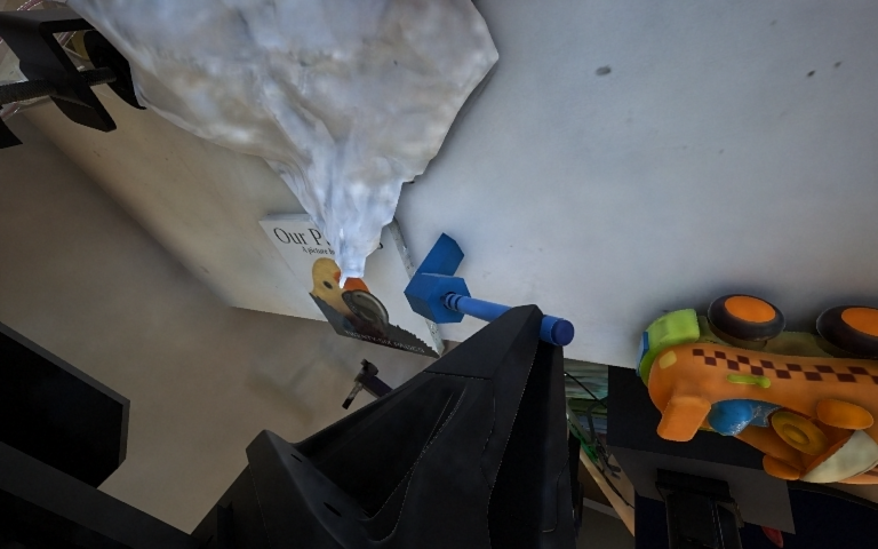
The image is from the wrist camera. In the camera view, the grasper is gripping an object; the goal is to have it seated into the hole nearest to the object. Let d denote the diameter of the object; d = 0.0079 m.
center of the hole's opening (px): [450, 300]
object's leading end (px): [442, 298]
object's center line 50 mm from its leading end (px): [494, 313]
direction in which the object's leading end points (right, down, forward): [-0.39, -0.04, 0.92]
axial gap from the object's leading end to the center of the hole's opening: 1 mm
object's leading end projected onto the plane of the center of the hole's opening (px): [441, 298]

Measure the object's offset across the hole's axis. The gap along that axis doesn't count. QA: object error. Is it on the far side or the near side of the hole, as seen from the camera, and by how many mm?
Near side, 6 mm

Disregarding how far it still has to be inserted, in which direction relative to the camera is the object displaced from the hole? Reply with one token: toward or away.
toward

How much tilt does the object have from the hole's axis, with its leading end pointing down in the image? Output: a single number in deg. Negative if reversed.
1

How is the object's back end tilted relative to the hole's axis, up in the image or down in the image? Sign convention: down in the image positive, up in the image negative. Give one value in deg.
-1

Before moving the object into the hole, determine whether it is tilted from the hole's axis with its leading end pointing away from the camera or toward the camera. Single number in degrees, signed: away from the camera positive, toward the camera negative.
3
